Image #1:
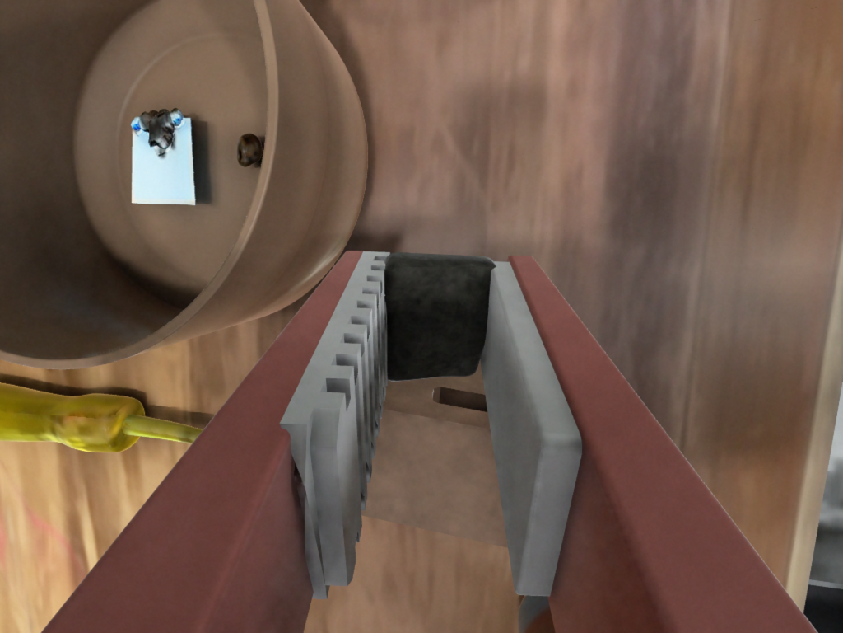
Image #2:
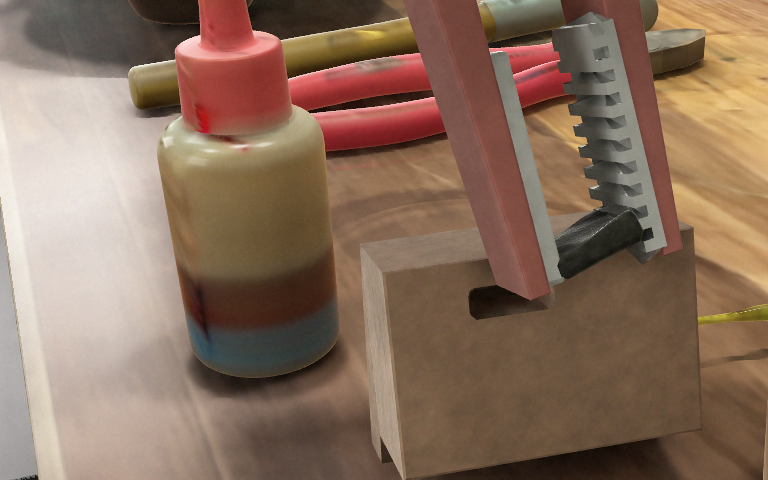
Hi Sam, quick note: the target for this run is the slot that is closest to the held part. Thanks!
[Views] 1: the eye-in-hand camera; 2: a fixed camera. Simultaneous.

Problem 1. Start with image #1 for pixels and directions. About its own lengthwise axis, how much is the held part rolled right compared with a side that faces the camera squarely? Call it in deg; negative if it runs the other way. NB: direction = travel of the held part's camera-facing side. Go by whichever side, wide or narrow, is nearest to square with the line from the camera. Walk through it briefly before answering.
Across its leading end, its midline runs from [382, 375] to [475, 373]
Square to the camera, that would run from [383, 368] to [476, 381]
So it's rolled about 14° right
Final answer: +14
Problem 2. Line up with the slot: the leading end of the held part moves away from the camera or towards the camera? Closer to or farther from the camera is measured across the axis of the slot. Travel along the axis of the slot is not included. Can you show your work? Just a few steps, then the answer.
Image #1: leading end at [429, 374], slot at [475, 401]
Image #2: leading end at [565, 242], slot at [512, 298]
Let g be the gap along the axis, d the offset away from image #1's camera, and s the offset to the right in image #1
s ≈ -8.8 mm
In image #1 it looks 2.9 mm out along the axis: 0.86 g + 0.51 d + 0.03 s = 2.9
In image #2 it looks -14.4 mm across the axis (down is positive): 0.62 d + 0.79 s = -14.4
Solving: g = 10.8 mm, d = -12.0 mm
Final answer: Away
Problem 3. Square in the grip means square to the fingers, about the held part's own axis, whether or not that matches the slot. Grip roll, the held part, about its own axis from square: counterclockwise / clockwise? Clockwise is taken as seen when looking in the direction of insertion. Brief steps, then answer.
Across its leading end, its midline runs from [382, 375] to [475, 373]
Square in the fingers, that would run from [382, 370] to [476, 379]
So it's rolled about 11° counterclockwise
Final answer: Counterclockwise
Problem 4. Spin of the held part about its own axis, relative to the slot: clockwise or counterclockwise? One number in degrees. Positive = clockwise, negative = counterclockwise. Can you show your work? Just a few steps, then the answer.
Across its leading end, its midline runs from [382, 375] to [475, 373]
Matched to the slot, that would run from [384, 365] to [476, 384]
So it's rolled about 20° counterclockwise
Final answer: -20
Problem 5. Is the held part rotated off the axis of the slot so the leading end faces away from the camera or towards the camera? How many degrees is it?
Away, 11°
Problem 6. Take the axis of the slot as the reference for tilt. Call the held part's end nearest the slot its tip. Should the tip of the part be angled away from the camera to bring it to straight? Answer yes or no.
no
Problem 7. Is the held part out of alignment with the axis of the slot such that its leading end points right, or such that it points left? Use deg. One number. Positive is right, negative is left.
-1
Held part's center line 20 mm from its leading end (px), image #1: [444, 266]
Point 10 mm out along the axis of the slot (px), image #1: [482, 355]
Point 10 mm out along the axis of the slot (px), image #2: [526, 312]
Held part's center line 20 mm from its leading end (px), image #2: [597, 247]
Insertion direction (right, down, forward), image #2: [-0.19, -0.21, 0.96]
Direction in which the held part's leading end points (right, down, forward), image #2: [-0.13, -0.04, 0.99]
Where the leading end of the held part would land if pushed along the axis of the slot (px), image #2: [548, 230]
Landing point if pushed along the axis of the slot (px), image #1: [423, 429]
